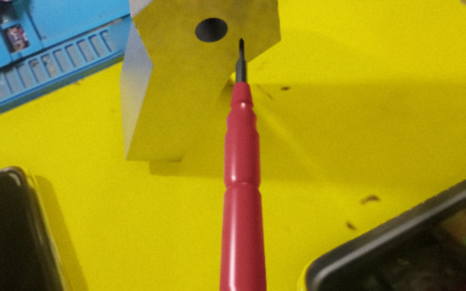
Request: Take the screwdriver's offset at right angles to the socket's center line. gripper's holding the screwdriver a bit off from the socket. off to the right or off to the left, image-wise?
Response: to the right
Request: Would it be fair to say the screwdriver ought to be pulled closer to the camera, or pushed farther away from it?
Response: pulled
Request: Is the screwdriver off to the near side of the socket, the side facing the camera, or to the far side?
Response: far
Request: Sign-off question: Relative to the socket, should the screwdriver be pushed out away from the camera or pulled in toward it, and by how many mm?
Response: In toward the camera, 4.4 mm
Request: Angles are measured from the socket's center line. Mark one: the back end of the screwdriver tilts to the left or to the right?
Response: left
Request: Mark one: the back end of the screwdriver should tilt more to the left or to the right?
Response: right
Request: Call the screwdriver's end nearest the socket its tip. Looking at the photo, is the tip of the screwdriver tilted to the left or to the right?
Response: To the right.
